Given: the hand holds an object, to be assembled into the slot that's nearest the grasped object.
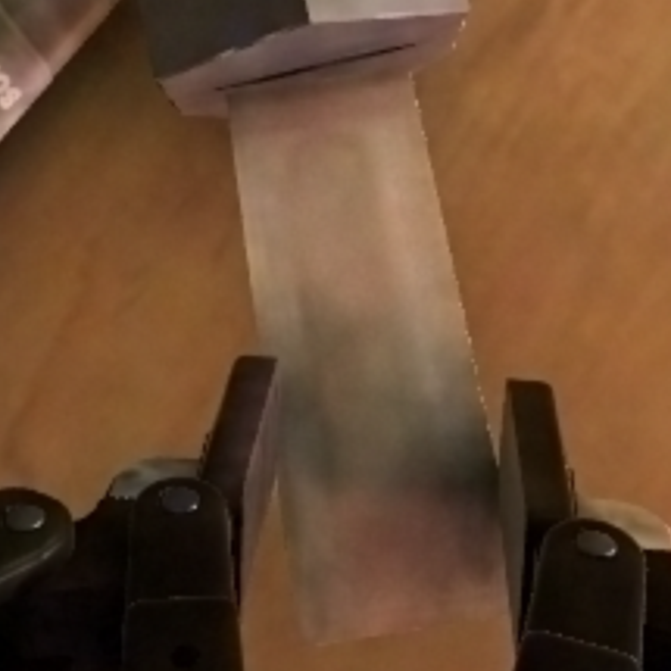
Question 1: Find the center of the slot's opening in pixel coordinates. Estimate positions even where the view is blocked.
(314,67)
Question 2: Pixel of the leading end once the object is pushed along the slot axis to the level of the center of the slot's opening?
(314,67)
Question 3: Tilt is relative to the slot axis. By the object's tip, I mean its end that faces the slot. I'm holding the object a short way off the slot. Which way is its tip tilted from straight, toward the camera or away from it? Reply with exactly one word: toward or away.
away
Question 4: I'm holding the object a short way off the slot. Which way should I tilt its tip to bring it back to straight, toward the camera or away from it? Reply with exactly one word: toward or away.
toward
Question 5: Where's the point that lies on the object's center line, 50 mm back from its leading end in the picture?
(362,336)
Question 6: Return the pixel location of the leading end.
(317,79)
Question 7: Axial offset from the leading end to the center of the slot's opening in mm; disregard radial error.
2.5 mm
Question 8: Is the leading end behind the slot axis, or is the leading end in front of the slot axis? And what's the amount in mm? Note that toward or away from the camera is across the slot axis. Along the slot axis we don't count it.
Can't tell exactly from this view: probably between 8.0 mm in front and 4.0 mm behind. A closer look or another angle would help.
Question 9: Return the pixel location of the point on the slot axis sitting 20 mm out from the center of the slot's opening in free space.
(338,167)
